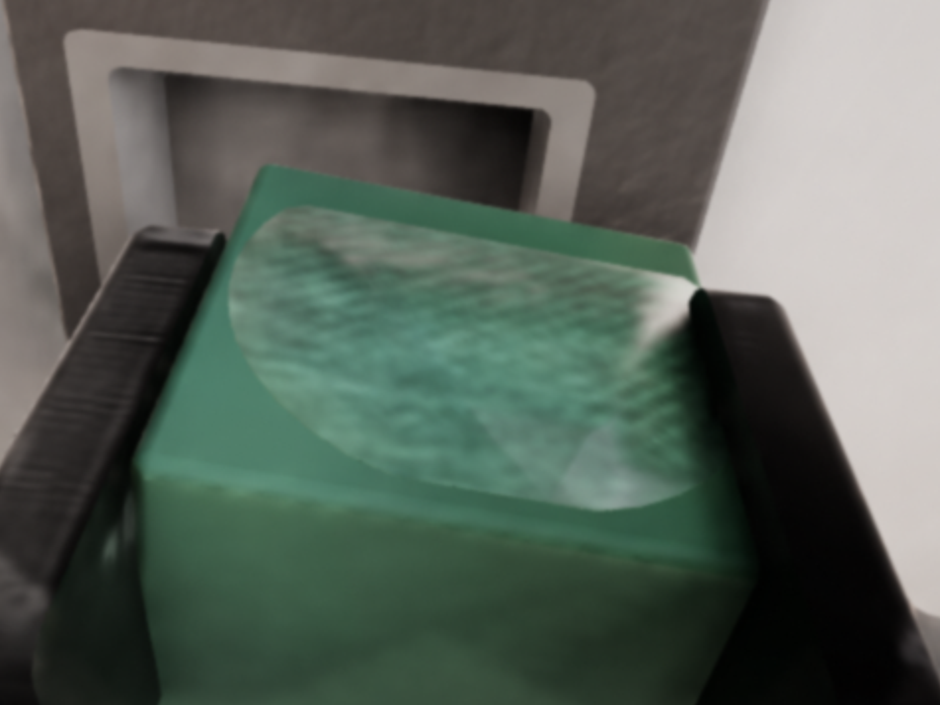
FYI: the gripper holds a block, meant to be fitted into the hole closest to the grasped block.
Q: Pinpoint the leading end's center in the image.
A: (445,344)
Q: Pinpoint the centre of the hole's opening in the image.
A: (327,253)
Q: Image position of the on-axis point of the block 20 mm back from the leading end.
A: (433,500)
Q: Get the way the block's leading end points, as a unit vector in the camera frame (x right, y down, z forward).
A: [0.05, -0.62, 0.78]
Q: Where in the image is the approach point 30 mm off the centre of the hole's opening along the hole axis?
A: (279,443)
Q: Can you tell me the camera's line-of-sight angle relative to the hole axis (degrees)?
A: 32
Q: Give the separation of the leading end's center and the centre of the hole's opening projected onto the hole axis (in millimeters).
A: 15.6
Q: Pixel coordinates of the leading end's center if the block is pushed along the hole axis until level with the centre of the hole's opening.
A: (450,257)
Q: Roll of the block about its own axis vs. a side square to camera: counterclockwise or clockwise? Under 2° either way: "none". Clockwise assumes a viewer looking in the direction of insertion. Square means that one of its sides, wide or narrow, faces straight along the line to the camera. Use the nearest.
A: clockwise
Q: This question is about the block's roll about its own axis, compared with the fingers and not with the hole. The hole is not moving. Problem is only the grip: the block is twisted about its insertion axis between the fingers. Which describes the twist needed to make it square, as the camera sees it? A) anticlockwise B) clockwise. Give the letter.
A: A
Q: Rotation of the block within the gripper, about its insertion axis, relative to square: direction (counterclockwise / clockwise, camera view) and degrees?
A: clockwise, 5°
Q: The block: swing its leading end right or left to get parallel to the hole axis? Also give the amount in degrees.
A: 1° left
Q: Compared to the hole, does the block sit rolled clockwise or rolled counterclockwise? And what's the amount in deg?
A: 6° clockwise
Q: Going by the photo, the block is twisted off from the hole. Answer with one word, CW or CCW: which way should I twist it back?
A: CCW
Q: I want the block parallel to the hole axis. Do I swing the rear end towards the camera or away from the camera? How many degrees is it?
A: 1° towards
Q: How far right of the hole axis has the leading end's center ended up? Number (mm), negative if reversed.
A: 13.0
